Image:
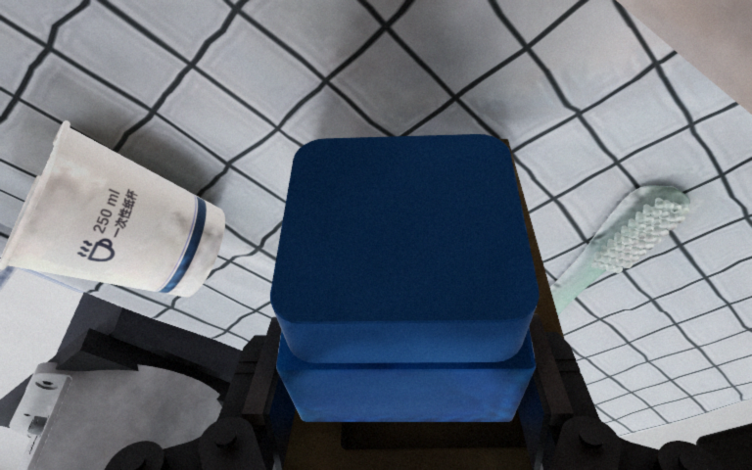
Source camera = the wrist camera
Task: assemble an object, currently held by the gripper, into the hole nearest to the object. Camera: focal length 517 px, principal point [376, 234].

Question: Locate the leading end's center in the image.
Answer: [404, 326]
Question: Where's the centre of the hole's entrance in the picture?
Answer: [438, 351]
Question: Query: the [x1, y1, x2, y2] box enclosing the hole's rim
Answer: [340, 274, 555, 449]
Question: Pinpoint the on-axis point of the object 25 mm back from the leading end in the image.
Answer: [403, 285]
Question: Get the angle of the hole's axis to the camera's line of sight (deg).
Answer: 29 degrees
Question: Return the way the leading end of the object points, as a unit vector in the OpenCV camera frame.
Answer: [0.05, 0.62, 0.78]
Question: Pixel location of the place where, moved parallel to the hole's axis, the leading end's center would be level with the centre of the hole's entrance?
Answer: [403, 353]
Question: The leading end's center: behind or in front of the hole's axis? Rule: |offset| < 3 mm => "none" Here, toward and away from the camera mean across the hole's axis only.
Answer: none
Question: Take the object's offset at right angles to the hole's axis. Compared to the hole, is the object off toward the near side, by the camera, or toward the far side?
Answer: Toward the near side, 2 mm.
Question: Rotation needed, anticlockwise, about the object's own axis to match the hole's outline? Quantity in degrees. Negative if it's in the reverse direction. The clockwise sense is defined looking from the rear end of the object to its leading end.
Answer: 2
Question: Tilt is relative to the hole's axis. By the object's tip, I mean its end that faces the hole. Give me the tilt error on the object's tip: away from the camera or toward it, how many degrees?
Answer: Away from the camera, 3°
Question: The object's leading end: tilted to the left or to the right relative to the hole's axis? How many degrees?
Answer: Right, 1 degree
